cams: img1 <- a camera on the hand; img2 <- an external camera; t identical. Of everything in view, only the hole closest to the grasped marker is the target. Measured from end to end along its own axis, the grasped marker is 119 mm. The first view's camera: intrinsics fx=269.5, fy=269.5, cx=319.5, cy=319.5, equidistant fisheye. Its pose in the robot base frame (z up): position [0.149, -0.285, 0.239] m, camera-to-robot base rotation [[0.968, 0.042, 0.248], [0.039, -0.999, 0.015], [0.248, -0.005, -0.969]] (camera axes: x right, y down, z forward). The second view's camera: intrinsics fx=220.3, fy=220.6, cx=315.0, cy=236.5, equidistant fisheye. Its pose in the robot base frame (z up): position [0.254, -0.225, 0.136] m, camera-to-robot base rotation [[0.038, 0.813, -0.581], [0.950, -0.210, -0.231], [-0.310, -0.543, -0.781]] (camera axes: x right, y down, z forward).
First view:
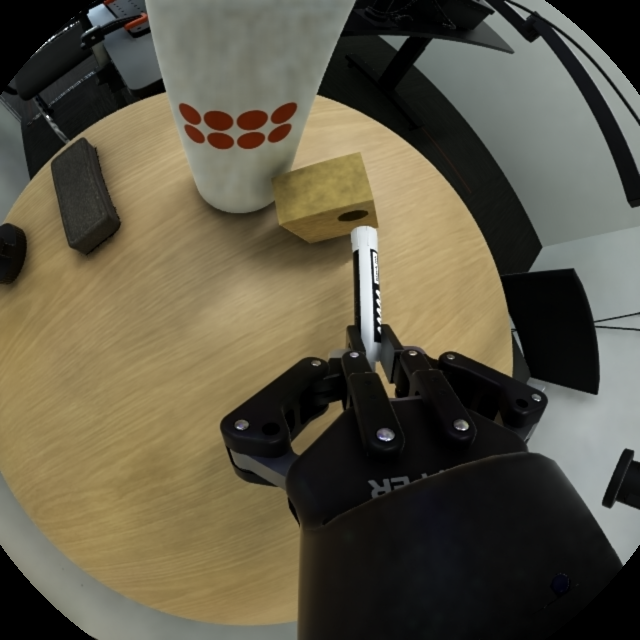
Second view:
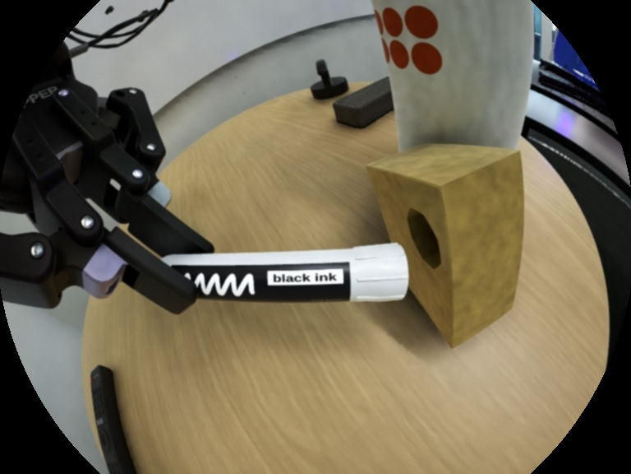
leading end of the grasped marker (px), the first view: [363, 232]
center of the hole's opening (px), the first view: [352, 216]
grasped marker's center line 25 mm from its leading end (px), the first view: [365, 263]
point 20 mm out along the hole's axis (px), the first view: [358, 241]
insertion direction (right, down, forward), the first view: [-0.19, -0.98, -0.04]
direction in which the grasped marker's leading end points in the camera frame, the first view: [0.02, -0.97, 0.25]
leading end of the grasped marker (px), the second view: [399, 271]
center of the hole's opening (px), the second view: [423, 239]
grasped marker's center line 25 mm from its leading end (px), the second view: [326, 276]
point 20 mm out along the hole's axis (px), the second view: [373, 262]
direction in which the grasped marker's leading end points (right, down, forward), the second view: [1.00, -0.04, -0.07]
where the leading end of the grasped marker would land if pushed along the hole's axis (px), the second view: [431, 256]
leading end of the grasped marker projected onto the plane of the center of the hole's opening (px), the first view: [360, 216]
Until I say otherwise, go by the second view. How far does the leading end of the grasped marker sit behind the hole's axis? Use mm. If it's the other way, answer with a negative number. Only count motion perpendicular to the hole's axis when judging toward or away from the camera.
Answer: -0.9
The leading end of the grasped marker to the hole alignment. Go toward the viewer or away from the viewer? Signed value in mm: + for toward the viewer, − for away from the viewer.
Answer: -0.9
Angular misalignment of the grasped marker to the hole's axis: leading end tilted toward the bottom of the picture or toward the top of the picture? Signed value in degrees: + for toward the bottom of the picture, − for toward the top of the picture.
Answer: +20.0
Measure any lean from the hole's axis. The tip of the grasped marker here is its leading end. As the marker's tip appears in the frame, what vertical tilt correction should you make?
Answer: Tip tilted up
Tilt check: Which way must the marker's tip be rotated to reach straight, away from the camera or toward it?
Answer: The tip must be rotated 6.2° toward the camera.
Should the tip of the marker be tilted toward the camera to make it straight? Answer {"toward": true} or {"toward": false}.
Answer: {"toward": true}
